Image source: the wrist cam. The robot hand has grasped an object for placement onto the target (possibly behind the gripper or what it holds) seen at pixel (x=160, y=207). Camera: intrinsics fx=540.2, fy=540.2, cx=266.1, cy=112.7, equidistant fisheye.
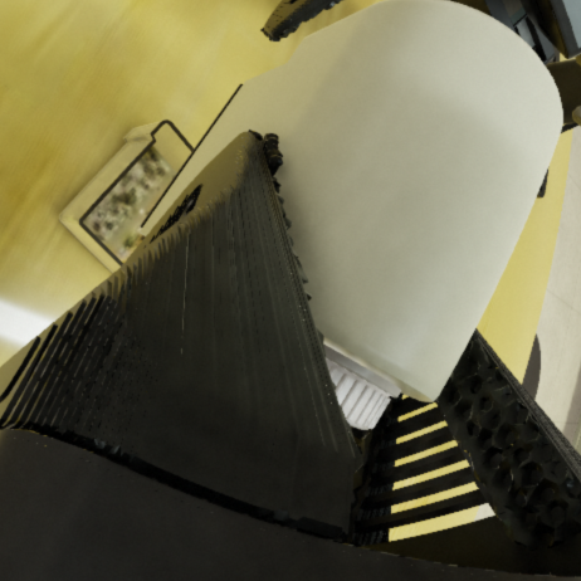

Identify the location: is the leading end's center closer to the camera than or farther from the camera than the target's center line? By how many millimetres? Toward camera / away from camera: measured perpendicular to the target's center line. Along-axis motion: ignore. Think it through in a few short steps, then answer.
Leading end at (260, 206), target at (160, 207)
Gap along the axis ≈ 75.9 mm
Pushed straight on, it lands at (141, 197)
Its miss has a component of 20.0 px closer to the camera
Scale that way ≈ 2.28 px/mm
Offset = 20.0 / 2.28 = 8.8 mm
Answer: 8.8 mm closer

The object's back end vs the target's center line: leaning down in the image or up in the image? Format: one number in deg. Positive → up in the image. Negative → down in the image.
-1

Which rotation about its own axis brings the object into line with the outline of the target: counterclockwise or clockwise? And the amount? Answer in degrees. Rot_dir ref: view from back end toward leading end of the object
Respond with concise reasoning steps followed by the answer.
Across its leading end, its midline runs from (211, 282) to (306, 135)
Matched to the target, that would run from (201, 273) to (315, 144)
So it's rolled about 9° counterclockwise
Answer: 9 deg clockwise

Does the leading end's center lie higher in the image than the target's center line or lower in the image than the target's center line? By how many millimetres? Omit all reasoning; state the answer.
3.0 mm higher

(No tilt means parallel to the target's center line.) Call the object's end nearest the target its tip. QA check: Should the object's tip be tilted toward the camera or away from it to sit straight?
The tip should be tilted 13° toward the camera.
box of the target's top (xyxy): [71, 115, 236, 299]
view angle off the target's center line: 27 deg
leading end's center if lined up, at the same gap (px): (284, 219)
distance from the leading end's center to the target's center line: 9.3 mm
